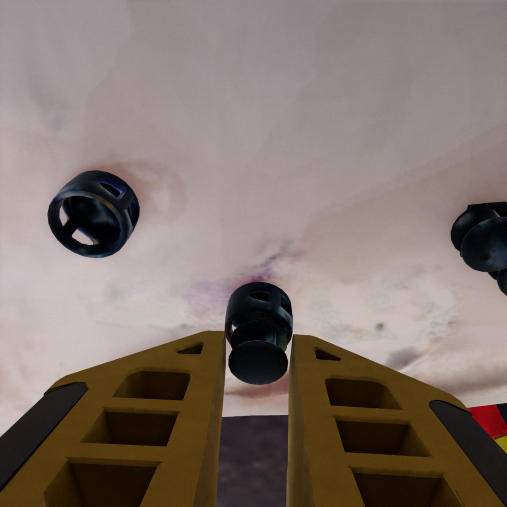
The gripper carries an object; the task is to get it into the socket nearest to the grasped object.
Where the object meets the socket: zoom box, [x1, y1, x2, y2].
[210, 290, 320, 400]
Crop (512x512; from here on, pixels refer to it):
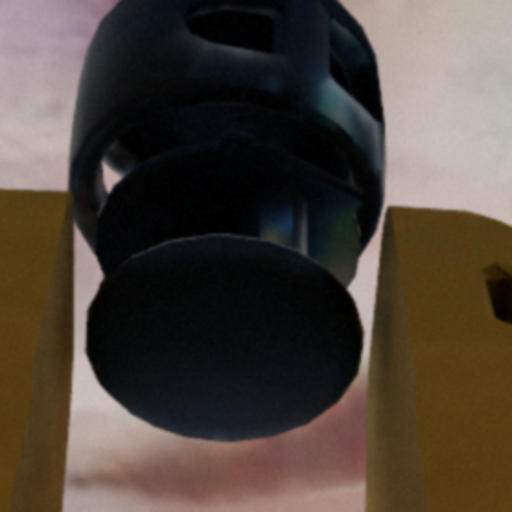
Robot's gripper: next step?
It's lined up and straight, so push it straight in.
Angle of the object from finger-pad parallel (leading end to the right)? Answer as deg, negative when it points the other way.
0
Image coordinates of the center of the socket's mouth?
(224, 205)
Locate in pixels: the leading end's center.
(228, 235)
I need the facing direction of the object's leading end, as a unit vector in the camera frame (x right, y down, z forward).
[0.04, -0.57, 0.82]
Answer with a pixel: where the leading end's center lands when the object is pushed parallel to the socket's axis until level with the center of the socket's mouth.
(229, 205)
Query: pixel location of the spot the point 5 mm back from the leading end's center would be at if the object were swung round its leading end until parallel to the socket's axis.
(224, 311)
